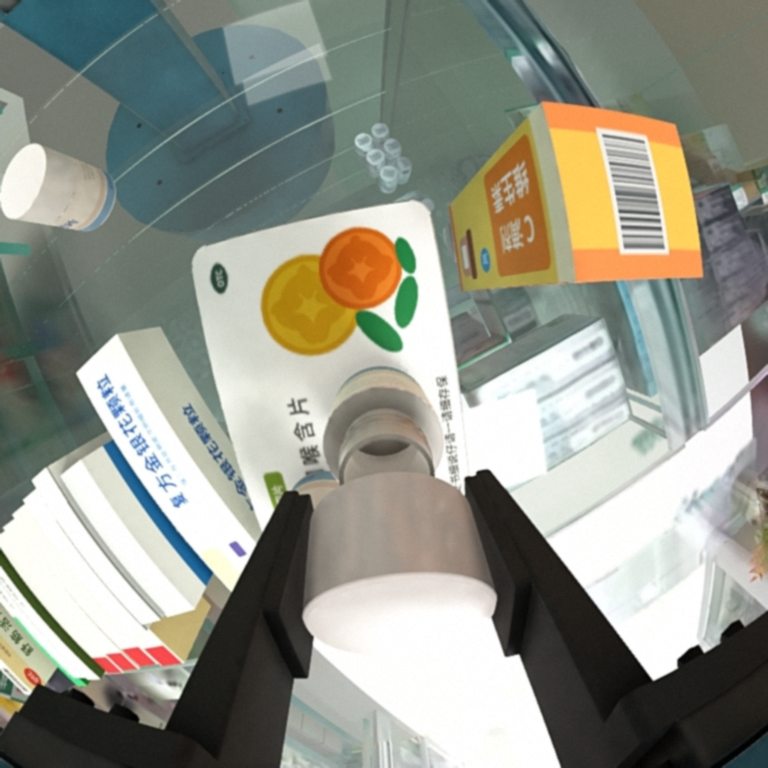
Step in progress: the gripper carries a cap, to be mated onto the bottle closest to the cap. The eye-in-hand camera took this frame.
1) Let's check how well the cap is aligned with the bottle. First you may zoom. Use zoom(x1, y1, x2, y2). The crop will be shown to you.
zoom(230, 310, 540, 620)
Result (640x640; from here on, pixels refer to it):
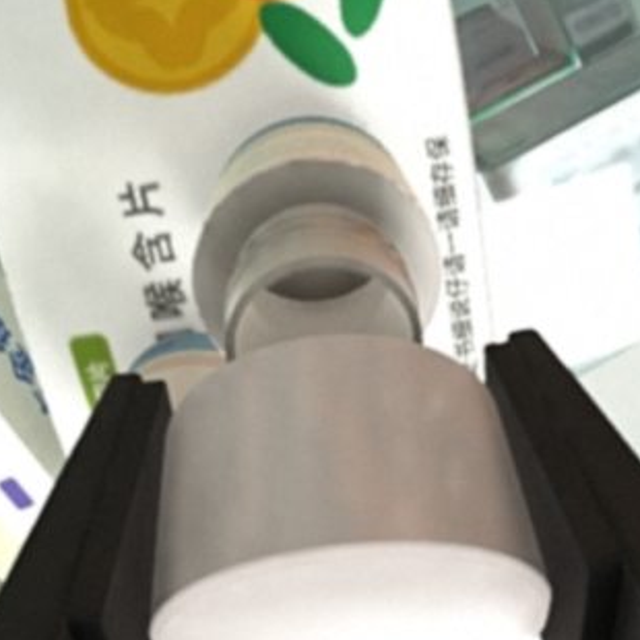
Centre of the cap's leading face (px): [334, 452]
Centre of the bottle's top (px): [324, 348]
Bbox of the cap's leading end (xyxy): [165, 331, 498, 540]
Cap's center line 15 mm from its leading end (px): [344, 557]
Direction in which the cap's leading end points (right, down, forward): [-0.06, -0.50, 0.87]
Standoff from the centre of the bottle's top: 12.5 mm
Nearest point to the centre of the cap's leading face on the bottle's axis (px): [328, 396]
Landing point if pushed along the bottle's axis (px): [329, 401]
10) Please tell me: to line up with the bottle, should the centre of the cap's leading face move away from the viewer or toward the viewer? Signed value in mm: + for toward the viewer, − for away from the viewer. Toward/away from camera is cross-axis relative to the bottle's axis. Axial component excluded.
+8.1
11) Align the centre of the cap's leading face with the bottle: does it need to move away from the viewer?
No
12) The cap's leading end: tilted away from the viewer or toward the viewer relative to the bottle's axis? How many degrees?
18° toward
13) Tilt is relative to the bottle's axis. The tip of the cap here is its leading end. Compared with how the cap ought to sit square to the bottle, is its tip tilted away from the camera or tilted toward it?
Toward it
